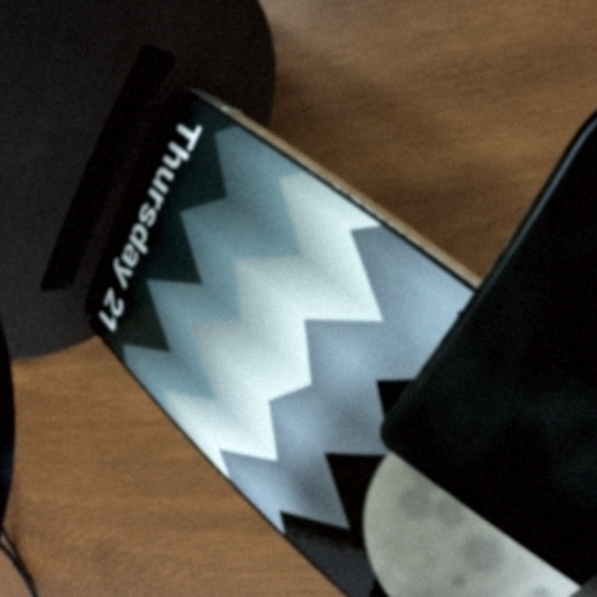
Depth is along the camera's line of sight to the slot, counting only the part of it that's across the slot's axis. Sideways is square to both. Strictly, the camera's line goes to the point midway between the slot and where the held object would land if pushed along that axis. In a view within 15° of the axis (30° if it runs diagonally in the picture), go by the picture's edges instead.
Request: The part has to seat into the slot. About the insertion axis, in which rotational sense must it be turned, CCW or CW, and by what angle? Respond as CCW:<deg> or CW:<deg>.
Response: CW:2
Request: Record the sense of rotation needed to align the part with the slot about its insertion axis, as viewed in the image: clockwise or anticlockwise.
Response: clockwise
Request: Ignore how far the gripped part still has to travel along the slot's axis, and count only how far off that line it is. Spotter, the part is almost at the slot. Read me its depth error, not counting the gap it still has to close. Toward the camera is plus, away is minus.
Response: -2 mm
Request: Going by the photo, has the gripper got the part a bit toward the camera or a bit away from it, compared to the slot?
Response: A bit away from the camera, 2 mm.
